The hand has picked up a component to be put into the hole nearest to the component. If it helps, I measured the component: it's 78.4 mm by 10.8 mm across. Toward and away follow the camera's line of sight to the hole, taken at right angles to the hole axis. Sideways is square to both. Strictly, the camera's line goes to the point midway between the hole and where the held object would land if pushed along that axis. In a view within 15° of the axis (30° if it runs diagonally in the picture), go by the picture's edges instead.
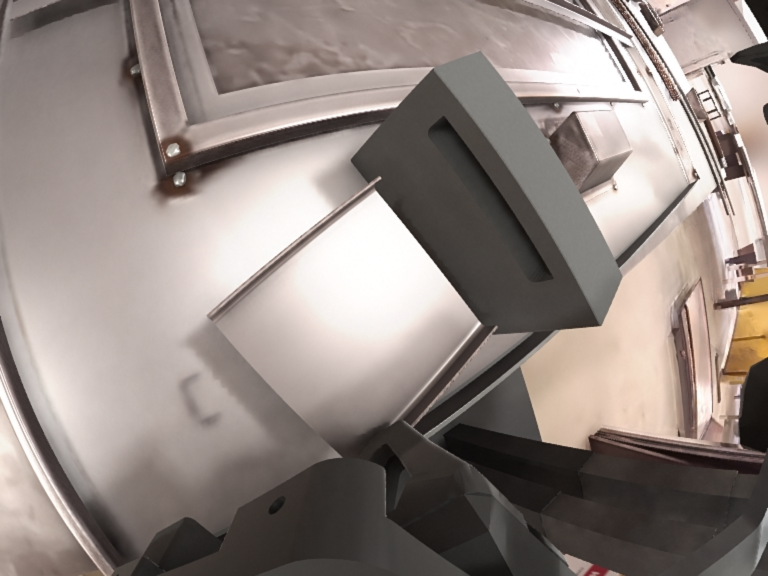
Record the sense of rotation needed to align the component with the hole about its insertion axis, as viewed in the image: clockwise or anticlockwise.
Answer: clockwise
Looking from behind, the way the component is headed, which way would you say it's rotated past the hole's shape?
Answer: Counterclockwise.
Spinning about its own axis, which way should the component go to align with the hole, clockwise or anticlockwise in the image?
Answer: It should go clockwise.
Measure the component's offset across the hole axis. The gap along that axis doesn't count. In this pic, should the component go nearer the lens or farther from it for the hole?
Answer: Nearer
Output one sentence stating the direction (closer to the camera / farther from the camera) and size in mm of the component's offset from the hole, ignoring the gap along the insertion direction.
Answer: The component is 16.0 mm farther from the camera.
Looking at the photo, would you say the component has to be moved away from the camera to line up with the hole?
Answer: No
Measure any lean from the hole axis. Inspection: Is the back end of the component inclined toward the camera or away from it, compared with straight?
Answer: The back end is inclined 4° away from the camera.
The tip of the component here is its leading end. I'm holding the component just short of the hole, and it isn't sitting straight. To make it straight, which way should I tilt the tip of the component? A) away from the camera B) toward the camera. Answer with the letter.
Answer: A
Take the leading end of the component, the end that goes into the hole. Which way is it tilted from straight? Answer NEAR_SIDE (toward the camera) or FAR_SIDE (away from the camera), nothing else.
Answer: NEAR_SIDE
